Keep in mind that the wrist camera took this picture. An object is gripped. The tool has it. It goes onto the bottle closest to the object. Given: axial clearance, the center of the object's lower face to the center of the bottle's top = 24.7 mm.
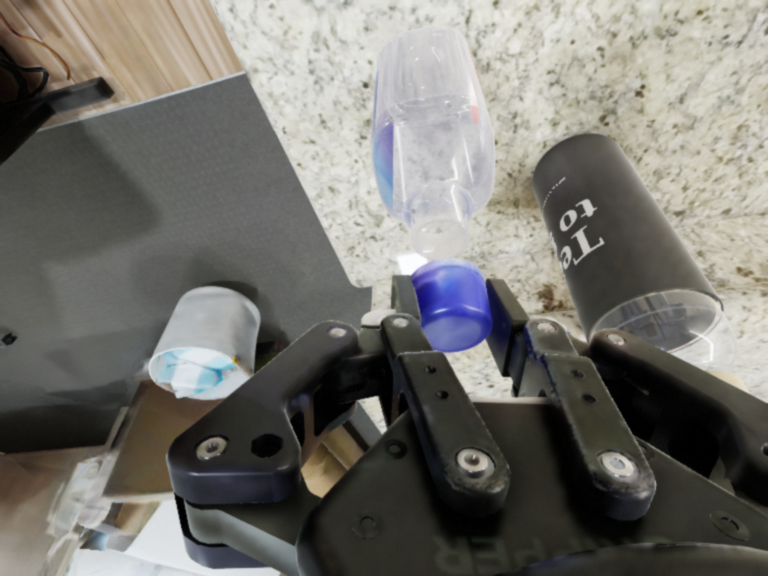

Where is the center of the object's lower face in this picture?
(445, 285)

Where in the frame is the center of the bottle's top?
(440, 239)

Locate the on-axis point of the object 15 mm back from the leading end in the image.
(449, 315)

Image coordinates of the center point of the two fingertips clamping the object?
(443, 298)

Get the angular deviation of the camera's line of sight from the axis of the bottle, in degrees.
42.5

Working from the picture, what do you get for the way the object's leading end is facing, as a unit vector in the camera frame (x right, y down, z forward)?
[-0.01, -0.76, 0.65]

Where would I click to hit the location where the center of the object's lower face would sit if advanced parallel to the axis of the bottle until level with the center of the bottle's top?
(441, 242)

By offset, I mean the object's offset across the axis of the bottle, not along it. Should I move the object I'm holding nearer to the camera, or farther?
I should move it nearer.

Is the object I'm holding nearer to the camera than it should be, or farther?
It's farther than it should be.

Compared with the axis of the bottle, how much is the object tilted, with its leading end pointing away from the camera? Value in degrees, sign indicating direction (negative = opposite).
-0.9

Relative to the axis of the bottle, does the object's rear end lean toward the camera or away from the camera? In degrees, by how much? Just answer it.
0.9 deg away
